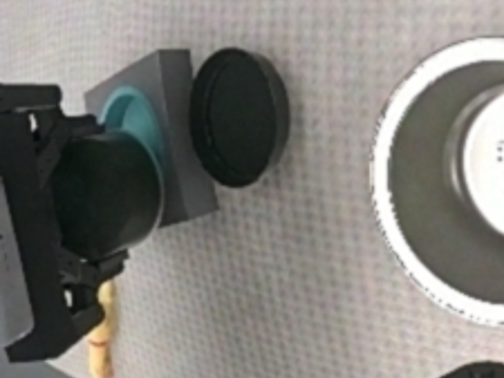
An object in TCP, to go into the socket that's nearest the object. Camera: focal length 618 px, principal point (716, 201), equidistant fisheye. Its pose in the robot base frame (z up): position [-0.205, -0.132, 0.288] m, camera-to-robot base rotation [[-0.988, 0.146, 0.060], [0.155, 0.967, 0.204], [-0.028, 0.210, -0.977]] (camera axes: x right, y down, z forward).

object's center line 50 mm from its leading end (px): (77, 201)
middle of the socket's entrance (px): (128, 154)
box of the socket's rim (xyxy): [101, 94, 159, 211]
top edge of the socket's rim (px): (121, 95)
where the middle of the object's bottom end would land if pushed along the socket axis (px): (136, 184)
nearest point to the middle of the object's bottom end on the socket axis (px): (112, 157)
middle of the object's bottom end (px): (120, 189)

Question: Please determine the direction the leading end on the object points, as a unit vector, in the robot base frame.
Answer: [0.35, -0.02, -0.94]

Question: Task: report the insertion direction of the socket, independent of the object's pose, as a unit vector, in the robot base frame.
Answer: [0.00, 0.00, -1.00]

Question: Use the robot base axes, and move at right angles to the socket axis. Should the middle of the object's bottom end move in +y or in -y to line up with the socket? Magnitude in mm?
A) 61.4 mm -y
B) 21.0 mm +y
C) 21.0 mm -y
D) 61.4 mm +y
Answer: C

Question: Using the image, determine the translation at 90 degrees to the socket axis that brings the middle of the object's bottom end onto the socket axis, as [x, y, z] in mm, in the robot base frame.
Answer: [2.6, -21.0, 0.0]

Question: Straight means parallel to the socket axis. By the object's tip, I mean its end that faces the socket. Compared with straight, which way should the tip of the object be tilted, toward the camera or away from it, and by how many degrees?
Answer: Toward the camera, 20°

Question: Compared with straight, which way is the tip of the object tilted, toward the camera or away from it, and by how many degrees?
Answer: Away from the camera, 20°
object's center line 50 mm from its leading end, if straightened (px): (62, 206)

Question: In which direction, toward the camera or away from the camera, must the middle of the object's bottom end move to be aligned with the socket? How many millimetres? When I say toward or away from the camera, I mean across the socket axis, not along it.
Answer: Unclear from this view: probably between 0.0 mm and 13.0 mm away. I'd look again from closer, or from another side.

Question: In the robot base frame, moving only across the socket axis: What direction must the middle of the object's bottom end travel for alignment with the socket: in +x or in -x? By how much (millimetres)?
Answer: Unclear from this view: somewhere between 4.0 mm -x and 9.0 mm +x. A closer look or another angle would help.
